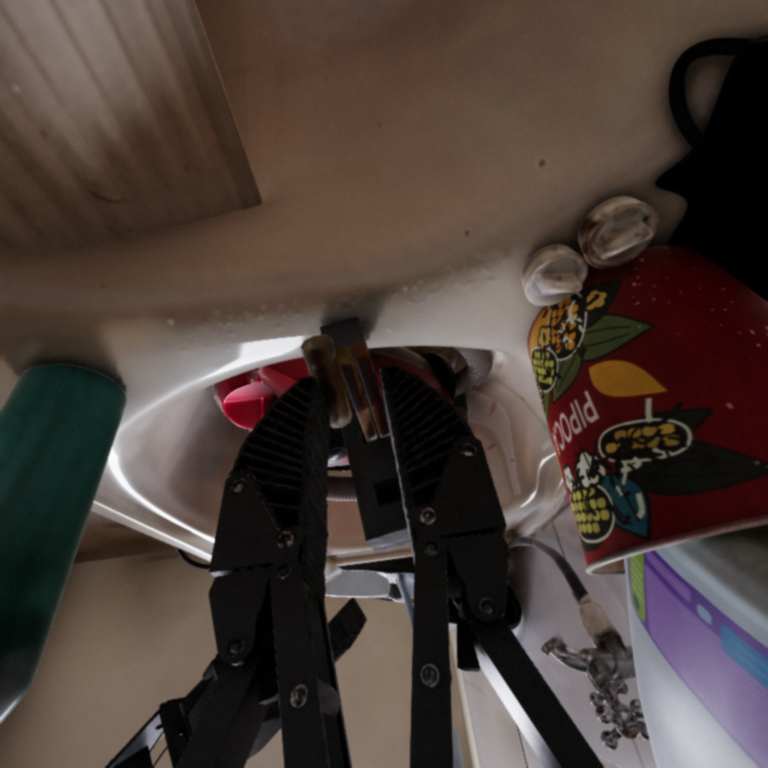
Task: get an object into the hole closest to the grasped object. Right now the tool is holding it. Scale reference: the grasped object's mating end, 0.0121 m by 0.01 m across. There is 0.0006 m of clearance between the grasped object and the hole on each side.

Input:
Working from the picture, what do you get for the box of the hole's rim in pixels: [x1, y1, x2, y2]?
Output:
[357, 418, 386, 443]
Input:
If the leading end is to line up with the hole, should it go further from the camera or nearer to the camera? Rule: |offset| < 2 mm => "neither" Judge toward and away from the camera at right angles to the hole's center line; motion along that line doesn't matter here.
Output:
further
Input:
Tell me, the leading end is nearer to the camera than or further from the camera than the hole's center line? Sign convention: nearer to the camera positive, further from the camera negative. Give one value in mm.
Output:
10.5
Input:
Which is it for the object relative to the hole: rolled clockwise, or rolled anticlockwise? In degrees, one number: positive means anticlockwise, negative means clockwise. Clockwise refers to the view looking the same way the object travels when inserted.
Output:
0
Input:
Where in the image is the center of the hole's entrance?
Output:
(371, 431)
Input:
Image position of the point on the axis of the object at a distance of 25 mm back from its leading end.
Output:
(367, 399)
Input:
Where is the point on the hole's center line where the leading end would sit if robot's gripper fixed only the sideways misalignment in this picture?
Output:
(365, 416)
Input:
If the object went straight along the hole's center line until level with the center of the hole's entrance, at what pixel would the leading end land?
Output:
(382, 445)
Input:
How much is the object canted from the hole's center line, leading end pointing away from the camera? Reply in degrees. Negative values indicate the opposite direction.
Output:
-6
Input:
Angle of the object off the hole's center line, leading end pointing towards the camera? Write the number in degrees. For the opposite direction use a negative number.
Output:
6
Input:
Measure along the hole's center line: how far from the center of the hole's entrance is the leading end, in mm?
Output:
16.0 mm
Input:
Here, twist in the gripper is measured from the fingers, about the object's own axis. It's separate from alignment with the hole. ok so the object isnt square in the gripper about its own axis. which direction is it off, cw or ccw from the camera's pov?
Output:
ccw
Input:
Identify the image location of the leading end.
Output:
(377, 431)
